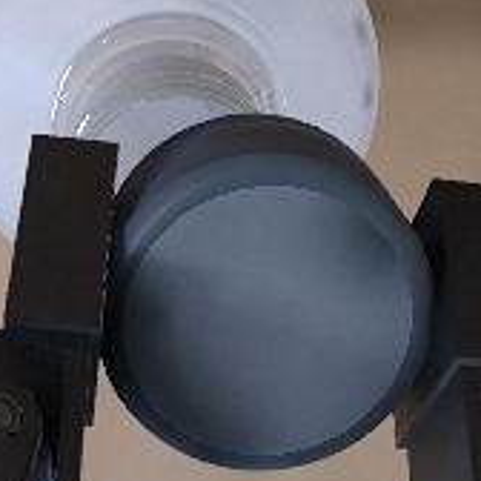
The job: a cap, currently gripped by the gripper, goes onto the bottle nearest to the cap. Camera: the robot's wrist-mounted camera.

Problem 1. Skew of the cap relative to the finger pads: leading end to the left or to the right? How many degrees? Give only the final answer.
0°
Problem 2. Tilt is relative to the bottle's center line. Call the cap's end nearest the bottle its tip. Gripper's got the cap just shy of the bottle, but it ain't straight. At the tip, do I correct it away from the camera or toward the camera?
Toward
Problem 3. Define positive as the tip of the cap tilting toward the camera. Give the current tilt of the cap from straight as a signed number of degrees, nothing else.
-7
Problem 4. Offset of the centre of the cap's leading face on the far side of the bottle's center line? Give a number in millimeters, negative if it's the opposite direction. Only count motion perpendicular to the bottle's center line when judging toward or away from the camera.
2.0
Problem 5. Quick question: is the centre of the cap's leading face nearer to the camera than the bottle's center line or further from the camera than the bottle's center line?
Further
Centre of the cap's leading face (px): [250, 260]
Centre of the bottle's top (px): [175, 191]
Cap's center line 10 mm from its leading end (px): [260, 296]
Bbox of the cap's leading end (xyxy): [98, 111, 397, 396]
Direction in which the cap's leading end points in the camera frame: [-0.10, -0.36, 0.93]
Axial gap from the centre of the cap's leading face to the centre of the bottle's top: 17.2 mm
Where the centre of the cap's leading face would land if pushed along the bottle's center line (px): [232, 195]
